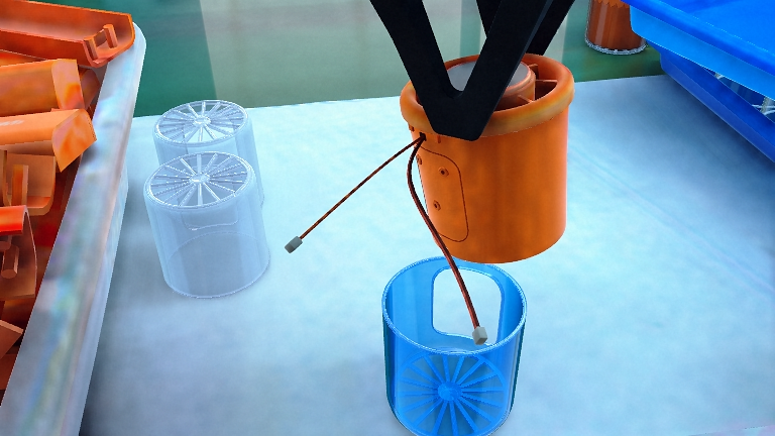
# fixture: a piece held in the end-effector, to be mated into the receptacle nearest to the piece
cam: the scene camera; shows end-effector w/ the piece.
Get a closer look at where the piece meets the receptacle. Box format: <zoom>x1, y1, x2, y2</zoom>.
<zoom>300, 60, 650, 410</zoom>
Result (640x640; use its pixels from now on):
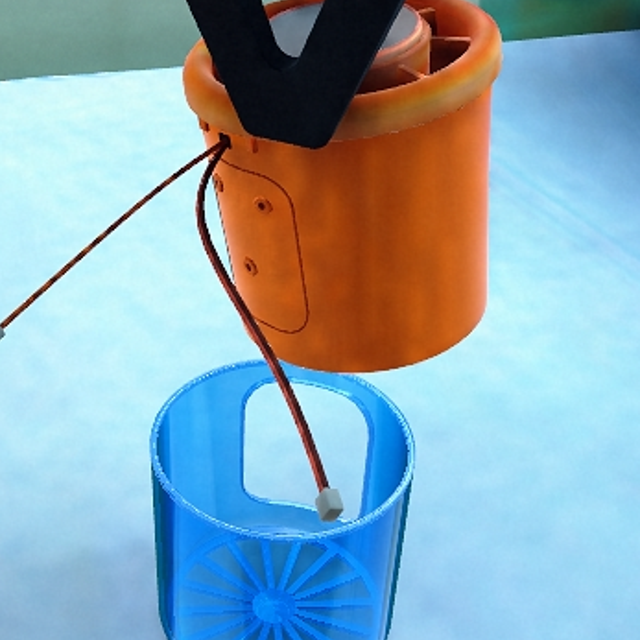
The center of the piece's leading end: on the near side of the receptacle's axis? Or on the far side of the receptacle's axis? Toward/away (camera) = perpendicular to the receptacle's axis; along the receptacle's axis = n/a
far side
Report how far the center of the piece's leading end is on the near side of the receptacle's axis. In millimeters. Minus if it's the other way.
-9.9
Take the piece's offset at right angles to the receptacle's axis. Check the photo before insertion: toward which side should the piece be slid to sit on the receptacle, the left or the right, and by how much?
The left, 14.7 mm
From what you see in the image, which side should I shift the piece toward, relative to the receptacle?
The left
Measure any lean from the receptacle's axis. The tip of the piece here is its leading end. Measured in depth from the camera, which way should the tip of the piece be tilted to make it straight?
Away from the camera
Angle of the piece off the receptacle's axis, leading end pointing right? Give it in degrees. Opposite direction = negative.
+8
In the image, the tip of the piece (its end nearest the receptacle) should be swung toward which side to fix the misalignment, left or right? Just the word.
left
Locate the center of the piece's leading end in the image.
(362, 302)
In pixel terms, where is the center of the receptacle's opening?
(281, 441)
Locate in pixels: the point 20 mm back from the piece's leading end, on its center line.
(354, 217)
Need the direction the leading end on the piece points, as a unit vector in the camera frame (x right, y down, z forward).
[0.16, 0.84, 0.52]
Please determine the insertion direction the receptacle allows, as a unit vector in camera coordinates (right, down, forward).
[0.02, 0.81, 0.59]
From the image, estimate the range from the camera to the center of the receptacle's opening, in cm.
28.3 cm
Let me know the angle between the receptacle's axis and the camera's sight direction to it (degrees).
47
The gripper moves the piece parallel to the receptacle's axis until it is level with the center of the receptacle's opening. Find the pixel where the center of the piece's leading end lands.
(352, 415)
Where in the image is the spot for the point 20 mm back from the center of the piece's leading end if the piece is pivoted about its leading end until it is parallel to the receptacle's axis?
(369, 220)
